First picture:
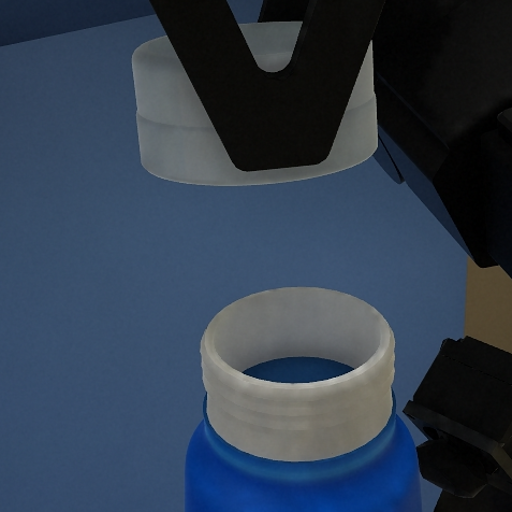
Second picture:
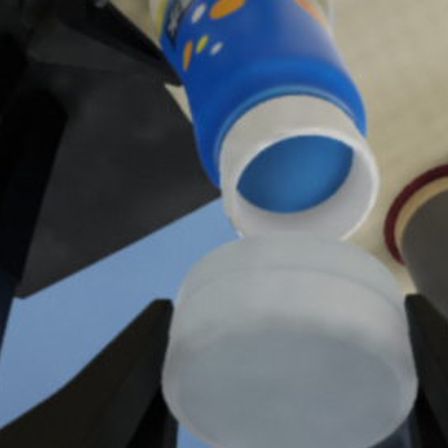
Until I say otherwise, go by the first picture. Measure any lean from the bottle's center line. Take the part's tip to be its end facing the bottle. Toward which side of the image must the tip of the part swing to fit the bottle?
Left

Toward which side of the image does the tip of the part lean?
Right

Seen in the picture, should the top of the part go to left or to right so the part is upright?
right

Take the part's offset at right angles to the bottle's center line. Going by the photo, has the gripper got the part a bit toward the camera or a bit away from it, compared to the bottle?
A bit away from the camera, 8.3 mm.

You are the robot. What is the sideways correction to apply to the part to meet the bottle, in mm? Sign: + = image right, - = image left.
+5.4 mm

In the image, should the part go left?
No

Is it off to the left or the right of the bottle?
left

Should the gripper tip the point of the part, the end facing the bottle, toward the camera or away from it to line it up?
Away from it
